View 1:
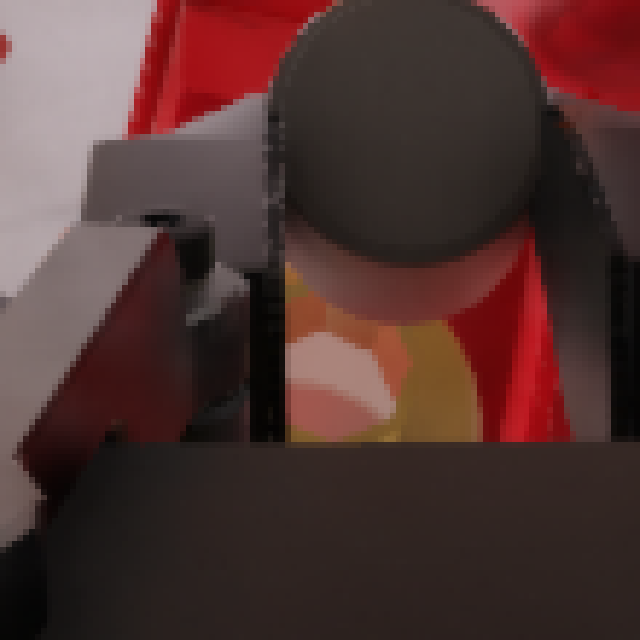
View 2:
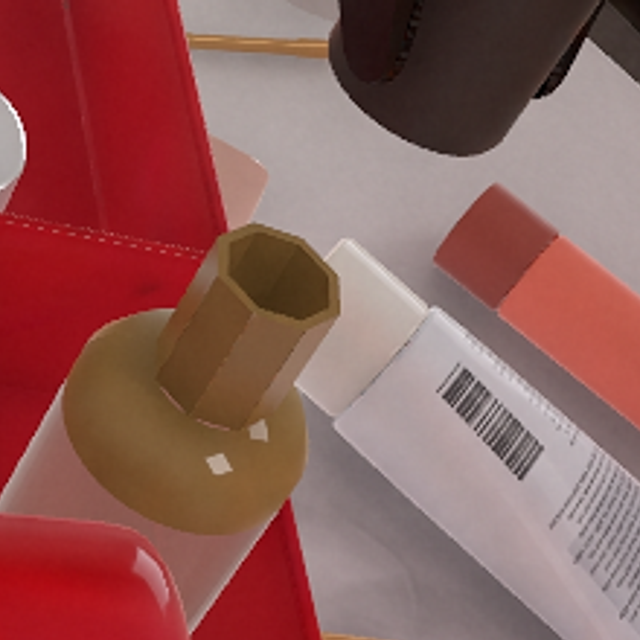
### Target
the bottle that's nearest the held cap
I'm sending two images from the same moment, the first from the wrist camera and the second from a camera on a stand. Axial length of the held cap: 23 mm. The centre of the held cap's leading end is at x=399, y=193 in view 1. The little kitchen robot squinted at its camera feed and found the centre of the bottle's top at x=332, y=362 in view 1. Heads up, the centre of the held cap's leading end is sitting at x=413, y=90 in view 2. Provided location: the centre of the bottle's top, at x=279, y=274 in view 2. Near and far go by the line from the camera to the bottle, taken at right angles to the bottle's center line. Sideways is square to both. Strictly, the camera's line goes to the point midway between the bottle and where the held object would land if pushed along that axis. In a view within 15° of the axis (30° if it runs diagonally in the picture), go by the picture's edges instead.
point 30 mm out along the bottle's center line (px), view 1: x=352, y=284
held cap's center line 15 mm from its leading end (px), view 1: x=405, y=146
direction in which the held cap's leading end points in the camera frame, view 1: [0.01, 0.44, 0.90]
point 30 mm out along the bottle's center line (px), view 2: x=391, y=97
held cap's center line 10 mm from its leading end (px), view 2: x=459, y=19
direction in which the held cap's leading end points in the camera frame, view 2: [-0.41, 0.64, 0.65]
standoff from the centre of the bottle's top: 36.7 mm
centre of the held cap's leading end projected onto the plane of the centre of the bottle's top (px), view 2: x=272, y=311
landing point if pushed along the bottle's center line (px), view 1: x=369, y=298
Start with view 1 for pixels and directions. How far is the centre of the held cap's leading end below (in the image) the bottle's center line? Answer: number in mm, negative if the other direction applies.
-6.0
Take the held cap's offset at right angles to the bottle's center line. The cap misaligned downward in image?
No
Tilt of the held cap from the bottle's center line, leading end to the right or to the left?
right
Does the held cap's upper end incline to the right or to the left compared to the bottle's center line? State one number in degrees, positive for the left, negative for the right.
+2
